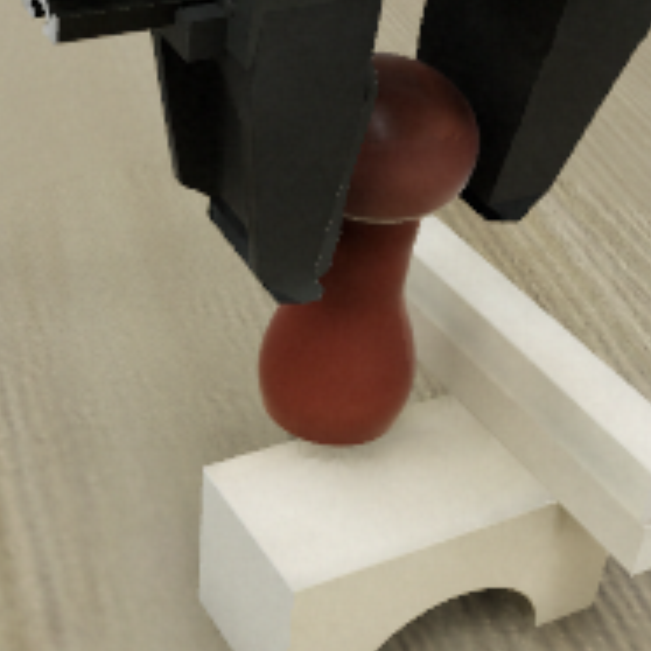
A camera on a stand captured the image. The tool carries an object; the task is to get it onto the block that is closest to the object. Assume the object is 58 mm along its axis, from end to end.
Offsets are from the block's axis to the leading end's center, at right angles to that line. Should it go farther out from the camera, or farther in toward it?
Farther in toward the camera, 13.6 mm.
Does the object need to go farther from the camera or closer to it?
Closer to the camera, by 13.6 mm.
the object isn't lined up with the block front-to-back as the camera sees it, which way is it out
back, away from the camera
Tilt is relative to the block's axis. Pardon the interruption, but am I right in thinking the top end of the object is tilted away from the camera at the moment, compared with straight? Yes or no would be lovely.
No
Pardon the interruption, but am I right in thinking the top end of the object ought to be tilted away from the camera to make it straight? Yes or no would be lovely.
Yes
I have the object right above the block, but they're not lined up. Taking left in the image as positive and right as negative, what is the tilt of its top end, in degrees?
-3°
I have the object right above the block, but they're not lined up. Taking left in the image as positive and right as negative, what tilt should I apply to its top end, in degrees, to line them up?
3°
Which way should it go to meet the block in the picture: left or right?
Right
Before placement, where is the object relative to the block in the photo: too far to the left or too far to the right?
It's too far to the left.
